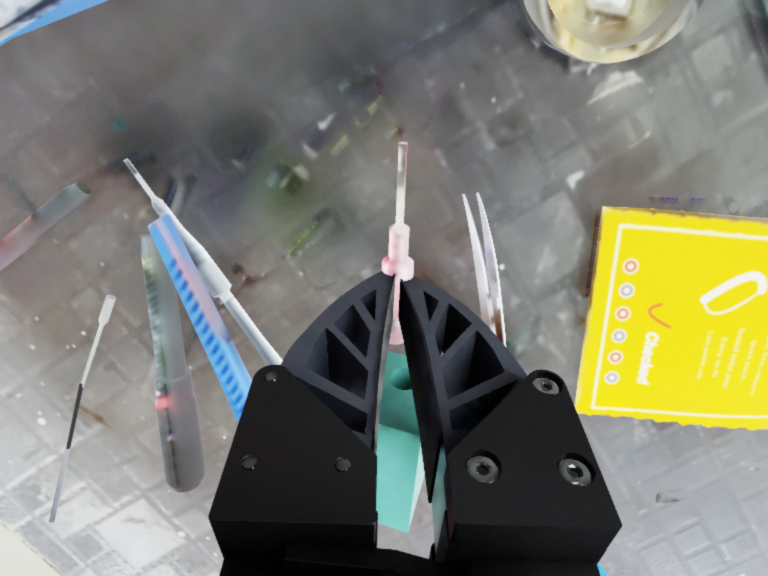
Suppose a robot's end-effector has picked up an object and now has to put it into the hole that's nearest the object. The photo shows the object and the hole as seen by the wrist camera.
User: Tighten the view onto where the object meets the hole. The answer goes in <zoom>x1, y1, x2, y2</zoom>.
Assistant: <zoom>310, 210, 530, 430</zoom>
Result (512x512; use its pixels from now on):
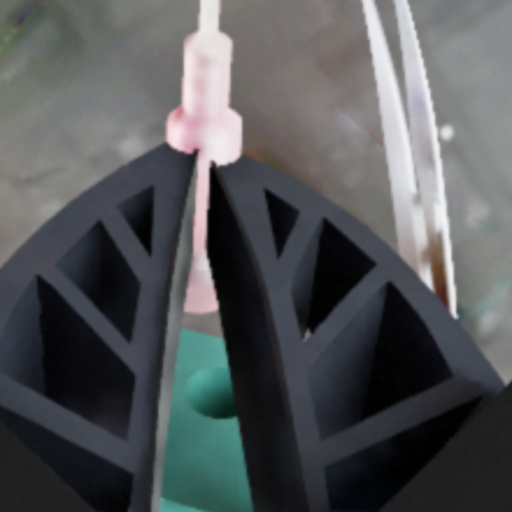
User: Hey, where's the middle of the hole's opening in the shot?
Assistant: (219, 392)
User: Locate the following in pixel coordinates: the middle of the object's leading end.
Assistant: (197, 290)
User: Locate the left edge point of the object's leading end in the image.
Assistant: (163, 288)
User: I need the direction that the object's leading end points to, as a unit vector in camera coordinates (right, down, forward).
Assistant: [-0.02, 0.83, 0.55]
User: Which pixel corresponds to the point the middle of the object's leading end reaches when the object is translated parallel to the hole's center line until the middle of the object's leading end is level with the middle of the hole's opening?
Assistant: (190, 376)
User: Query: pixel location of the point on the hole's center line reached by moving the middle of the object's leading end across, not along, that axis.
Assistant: (227, 307)
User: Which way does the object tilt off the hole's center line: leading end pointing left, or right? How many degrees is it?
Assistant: right, 1 degree
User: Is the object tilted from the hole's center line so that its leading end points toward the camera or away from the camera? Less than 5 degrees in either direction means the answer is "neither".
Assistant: neither
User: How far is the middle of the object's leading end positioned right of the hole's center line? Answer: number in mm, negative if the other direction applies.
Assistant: -4.6
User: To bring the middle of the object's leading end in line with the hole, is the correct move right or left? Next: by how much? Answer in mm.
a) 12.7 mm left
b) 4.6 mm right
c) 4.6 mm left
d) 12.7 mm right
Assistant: b
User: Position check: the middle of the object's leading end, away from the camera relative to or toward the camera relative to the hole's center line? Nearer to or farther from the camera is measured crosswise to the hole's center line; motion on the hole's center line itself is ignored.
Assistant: away
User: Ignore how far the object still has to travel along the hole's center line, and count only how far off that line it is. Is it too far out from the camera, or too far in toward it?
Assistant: Too far out from the camera, 3.0 mm.
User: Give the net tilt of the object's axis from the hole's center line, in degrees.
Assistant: 2 degrees
